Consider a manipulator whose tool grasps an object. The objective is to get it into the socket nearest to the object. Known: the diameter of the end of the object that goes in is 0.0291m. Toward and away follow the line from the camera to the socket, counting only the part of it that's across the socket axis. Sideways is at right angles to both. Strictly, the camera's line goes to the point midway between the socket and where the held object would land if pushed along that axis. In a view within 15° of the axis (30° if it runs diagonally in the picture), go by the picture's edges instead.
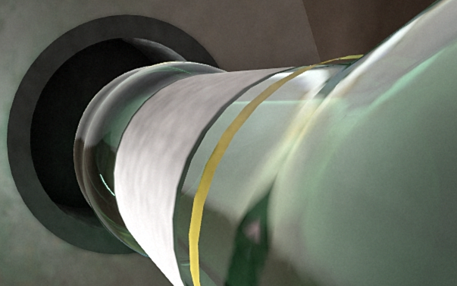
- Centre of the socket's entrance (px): (126, 135)
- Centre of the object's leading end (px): (151, 148)
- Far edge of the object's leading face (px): (220, 176)
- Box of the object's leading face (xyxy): [70, 66, 226, 230]
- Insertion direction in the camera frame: [-0.38, -0.08, 0.92]
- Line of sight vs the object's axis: 21°
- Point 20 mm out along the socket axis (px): (171, 153)
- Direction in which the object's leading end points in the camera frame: [-0.37, -0.08, 0.92]
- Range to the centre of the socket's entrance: 16.7 cm
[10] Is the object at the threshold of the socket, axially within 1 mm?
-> Yes
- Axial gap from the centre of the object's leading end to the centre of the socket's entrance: 1 mm
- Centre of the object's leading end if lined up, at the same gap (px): (127, 135)
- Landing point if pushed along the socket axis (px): (149, 148)
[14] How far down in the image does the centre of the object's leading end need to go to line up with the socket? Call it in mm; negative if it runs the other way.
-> -1
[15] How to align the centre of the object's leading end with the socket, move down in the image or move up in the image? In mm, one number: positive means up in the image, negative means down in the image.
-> 1
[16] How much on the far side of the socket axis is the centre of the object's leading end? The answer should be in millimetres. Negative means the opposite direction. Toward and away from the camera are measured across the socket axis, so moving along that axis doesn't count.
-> 4
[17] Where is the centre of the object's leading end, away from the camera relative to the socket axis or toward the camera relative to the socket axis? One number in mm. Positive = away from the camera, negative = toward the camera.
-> 4
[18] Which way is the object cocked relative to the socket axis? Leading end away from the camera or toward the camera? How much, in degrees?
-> 0°
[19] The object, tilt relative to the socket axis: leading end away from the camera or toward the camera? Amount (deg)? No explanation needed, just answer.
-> 0°
